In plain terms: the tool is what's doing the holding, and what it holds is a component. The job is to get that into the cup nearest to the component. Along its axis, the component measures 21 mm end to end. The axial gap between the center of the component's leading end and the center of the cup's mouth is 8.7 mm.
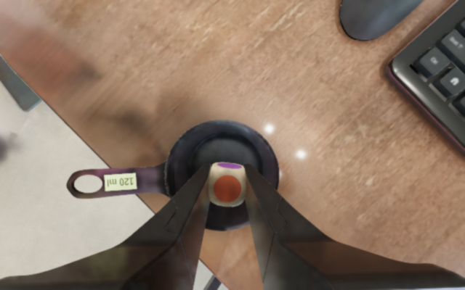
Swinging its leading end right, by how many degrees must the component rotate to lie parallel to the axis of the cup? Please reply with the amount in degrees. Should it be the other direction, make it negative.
3.4
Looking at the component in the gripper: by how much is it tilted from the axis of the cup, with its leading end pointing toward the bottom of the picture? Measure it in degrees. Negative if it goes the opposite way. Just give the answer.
-4.5
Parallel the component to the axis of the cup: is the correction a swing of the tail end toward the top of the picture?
Yes
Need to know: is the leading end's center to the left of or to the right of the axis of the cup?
Right
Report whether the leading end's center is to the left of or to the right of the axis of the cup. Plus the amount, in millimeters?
Right, 4.9 mm
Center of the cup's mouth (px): [221, 175]
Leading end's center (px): [227, 177]
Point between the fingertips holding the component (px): [224, 170]
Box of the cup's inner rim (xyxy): [167, 121, 277, 229]
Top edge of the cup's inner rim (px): [221, 120]
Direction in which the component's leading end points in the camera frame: [-0.03, -0.07, 1.00]
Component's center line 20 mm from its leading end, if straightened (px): [225, 185]
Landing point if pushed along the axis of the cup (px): [228, 175]
